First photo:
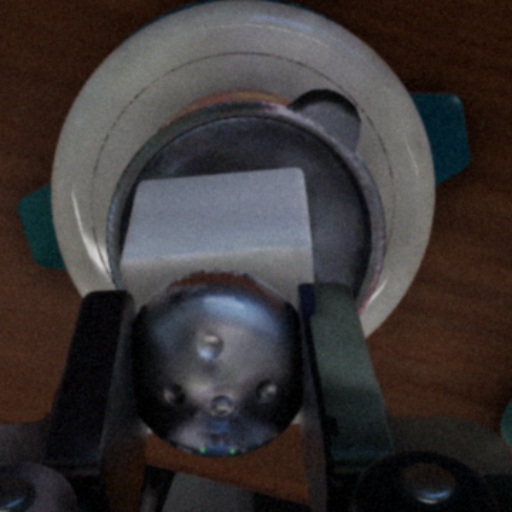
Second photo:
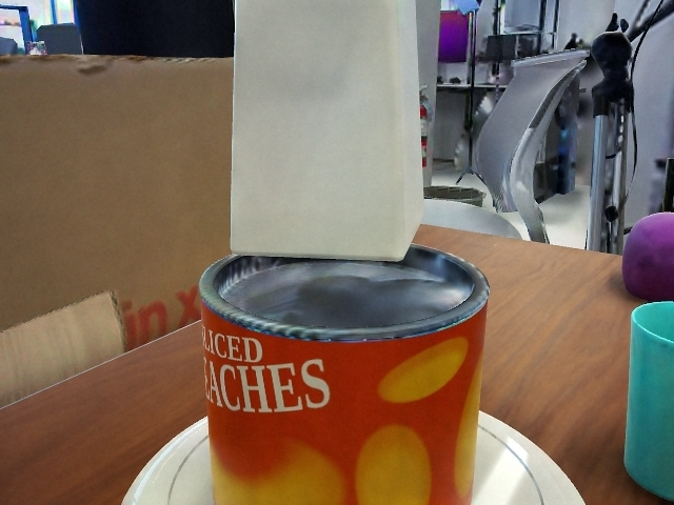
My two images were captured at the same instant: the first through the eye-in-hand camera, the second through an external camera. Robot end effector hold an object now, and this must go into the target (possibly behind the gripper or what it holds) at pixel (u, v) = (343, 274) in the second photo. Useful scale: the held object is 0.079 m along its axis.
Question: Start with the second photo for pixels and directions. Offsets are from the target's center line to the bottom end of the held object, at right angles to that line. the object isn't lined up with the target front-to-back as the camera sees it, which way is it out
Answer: forward, toward the camera
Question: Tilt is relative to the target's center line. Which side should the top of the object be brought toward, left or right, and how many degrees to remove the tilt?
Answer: Right, 2.2°
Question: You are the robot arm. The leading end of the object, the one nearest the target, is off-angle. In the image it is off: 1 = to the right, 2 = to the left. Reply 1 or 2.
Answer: 1
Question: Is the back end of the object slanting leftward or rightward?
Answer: It slants leftward.
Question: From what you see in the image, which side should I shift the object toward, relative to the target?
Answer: The right
